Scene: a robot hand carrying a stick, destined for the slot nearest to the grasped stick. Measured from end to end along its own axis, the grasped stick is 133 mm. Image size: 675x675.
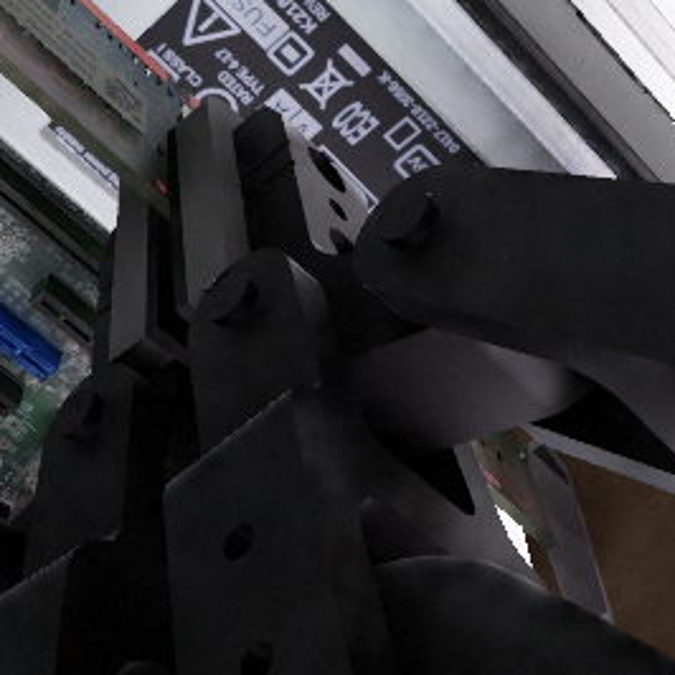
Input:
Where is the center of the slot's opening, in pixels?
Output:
(562, 526)

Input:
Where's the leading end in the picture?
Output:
(524, 464)

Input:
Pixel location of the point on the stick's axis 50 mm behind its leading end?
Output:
(297, 257)

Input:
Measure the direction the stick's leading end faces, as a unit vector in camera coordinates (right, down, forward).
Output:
[0.67, 0.61, 0.42]

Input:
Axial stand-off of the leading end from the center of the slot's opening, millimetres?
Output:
3 mm

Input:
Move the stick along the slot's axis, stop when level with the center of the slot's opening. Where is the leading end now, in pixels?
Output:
(537, 476)

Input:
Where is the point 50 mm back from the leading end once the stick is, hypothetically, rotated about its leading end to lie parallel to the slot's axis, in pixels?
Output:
(285, 244)

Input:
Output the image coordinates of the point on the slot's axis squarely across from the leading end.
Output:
(548, 513)

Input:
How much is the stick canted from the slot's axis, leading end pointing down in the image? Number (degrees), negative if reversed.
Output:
-0.3

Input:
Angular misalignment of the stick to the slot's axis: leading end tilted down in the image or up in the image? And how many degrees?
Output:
Up, 0.3°

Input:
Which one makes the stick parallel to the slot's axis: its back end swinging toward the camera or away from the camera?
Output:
Away

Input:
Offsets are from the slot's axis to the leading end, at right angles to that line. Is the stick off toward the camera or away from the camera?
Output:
away from the camera
